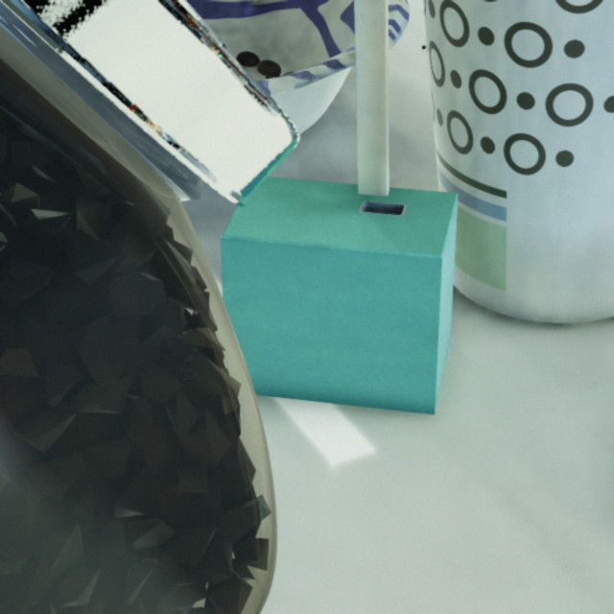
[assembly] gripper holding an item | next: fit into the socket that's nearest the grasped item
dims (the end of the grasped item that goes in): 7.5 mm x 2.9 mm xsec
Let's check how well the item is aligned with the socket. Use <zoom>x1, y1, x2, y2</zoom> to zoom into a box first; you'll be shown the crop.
<zoom>290, 110, 430, 250</zoom>
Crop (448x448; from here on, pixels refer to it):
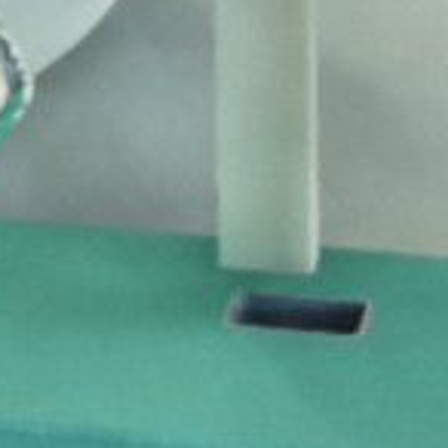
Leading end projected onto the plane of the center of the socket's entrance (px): (266, 307)
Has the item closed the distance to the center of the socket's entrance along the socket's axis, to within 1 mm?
No
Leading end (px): (267, 260)
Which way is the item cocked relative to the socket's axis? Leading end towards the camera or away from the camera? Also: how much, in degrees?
6° away
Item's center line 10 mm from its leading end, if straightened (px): (270, 140)
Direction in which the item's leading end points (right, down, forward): [0.03, 0.79, 0.61]
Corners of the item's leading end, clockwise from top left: (222, 246), (318, 253), (312, 274), (216, 267)
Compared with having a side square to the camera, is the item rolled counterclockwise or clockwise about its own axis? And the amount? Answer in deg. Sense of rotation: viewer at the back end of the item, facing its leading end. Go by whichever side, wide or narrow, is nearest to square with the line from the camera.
9° clockwise
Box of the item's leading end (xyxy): [216, 246, 318, 274]
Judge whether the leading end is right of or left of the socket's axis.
Left
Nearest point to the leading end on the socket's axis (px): (298, 265)
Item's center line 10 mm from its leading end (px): (266, 147)
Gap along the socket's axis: 4 mm
